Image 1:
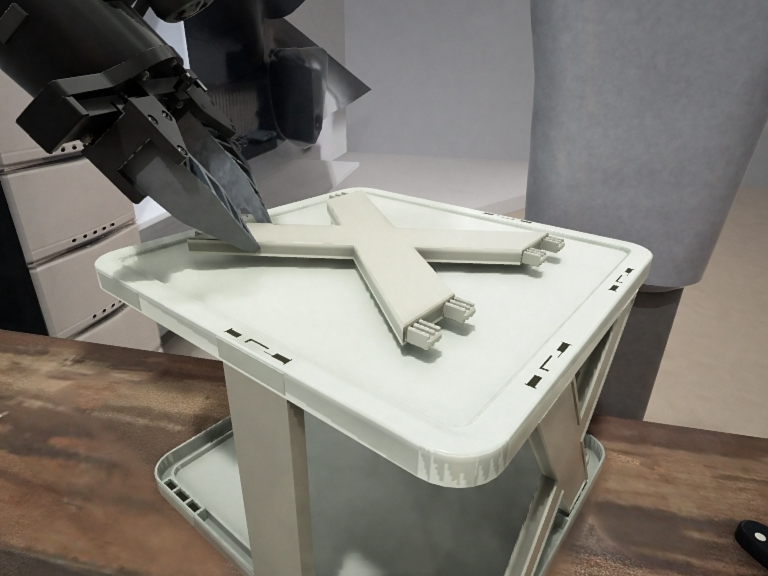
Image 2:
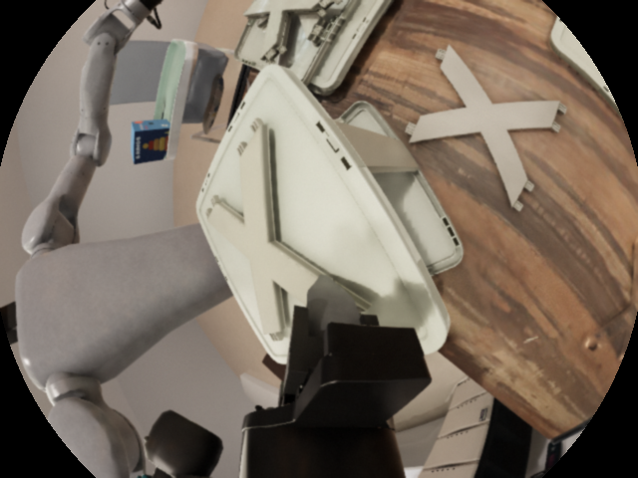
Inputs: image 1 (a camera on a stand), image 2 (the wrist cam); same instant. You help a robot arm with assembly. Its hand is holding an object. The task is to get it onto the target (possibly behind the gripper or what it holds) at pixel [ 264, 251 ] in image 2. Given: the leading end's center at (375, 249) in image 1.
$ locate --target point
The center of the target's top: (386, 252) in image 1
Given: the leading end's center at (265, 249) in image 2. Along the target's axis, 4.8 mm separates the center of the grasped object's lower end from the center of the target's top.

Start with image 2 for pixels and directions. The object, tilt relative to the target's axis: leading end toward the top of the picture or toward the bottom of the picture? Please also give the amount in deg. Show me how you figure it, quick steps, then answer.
Leading end at (265, 249)
10 mm back along its center line: (256, 252)
If it were straight, that would be at (256, 252)
The difference has a component of 0.1 px toward the top of the picture
At about 1.16 px/mm, that's 0.1 / 1.16 = 0.1 mm
Its back end leans asin(0.1 / 10) = 1° that way, so its leading end points toward the bottom of the picture
Answer: 1° down

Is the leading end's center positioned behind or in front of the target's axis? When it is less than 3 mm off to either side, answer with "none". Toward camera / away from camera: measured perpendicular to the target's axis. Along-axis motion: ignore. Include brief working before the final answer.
Image 2: leading end at (265, 249), target at (264, 251)
Image 1: leading end at (375, 249), target at (386, 252)
Let g be the gap along the axis, d the offset away from image 2's camera, and s the offset downward in image 2
s ≈ -1.5 mm
In image 2 it looks -1.4 mm out along the axis: 0.83 g + 0.55 d = -1.4
In image 1 it looks -6.5 mm across the axis (right is positive): 0.76 d - 0.65 s = -6.5
Solving: g = 4.8 mm, d = -9.8 mm
Answer: in front

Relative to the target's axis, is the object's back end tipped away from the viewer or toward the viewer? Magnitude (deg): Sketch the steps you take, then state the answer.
If it were straight, the object would be seen about 56° from end-on
It's seen about 56° from end-on
Its back end leans 56 - 56 = 0°
Answer: 0°
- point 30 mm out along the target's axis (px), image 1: (387, 204)
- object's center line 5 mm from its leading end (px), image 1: (375, 241)
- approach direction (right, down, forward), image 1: [-0.02, 0.90, 0.43]
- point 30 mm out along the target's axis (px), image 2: (238, 262)
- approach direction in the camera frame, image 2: [0.62, -0.27, 0.74]
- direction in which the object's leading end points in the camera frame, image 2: [0.62, -0.26, 0.74]
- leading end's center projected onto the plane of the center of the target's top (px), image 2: (269, 247)
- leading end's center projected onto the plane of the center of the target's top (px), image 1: (375, 257)

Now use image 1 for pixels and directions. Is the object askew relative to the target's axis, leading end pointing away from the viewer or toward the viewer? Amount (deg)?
0°
